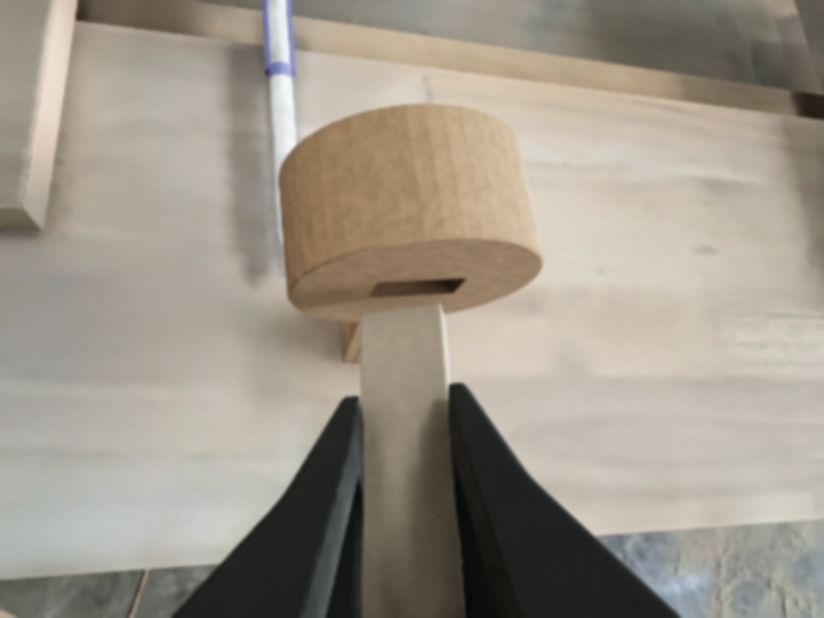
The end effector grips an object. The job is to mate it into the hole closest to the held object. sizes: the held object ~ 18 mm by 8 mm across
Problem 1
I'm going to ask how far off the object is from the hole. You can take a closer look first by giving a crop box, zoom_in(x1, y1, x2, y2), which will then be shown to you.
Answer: zoom_in(190, 188, 620, 618)
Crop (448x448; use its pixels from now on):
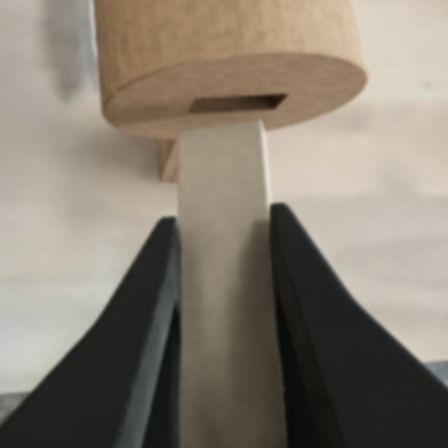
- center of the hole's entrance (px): [236, 104]
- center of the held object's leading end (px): [222, 133]
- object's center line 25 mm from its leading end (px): [227, 243]
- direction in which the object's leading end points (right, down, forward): [-0.05, -0.85, 0.52]
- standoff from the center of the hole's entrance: 6.4 mm
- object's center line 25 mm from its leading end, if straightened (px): [238, 250]
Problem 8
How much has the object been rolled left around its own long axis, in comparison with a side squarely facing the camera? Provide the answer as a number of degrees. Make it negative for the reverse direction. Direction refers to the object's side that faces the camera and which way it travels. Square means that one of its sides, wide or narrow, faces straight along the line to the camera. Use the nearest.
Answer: 10
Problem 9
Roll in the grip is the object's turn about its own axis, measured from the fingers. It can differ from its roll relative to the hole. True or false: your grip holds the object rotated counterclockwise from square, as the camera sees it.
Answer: True
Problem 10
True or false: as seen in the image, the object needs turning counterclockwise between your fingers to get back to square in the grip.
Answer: False
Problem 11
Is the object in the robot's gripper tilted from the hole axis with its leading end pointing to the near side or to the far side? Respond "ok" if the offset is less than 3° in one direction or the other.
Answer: far side
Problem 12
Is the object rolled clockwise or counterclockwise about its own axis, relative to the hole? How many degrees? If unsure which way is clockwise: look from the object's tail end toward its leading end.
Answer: 23° counterclockwise
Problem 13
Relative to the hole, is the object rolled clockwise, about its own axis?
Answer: no
